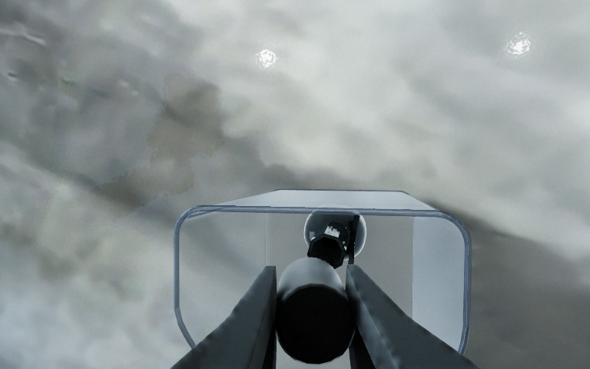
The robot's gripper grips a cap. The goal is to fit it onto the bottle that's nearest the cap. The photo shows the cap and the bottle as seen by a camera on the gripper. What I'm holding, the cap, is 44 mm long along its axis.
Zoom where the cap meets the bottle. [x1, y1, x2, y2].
[200, 130, 430, 360]
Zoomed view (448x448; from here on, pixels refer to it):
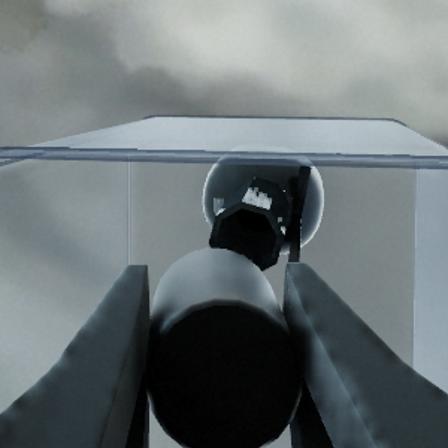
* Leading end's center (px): [213, 308]
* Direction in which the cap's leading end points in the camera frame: [0.01, 0.06, 1.00]
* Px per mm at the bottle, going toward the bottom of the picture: 4.8
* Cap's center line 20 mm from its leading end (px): [217, 334]

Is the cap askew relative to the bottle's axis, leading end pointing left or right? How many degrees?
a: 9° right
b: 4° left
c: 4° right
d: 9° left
d
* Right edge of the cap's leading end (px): [274, 309]
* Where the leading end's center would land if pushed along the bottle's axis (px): [233, 264]

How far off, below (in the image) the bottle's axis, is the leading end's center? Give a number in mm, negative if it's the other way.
5

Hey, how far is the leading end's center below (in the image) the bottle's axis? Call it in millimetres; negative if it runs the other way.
5

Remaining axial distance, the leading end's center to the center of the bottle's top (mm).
Hard to tell when looking along the axis: roughly 21 to 39 mm. A side view would help.

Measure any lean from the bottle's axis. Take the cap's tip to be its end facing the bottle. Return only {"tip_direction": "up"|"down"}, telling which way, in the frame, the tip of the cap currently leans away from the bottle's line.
{"tip_direction": "down"}

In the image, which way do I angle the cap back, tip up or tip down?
Tip up
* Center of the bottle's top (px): [246, 239]
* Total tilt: 10°
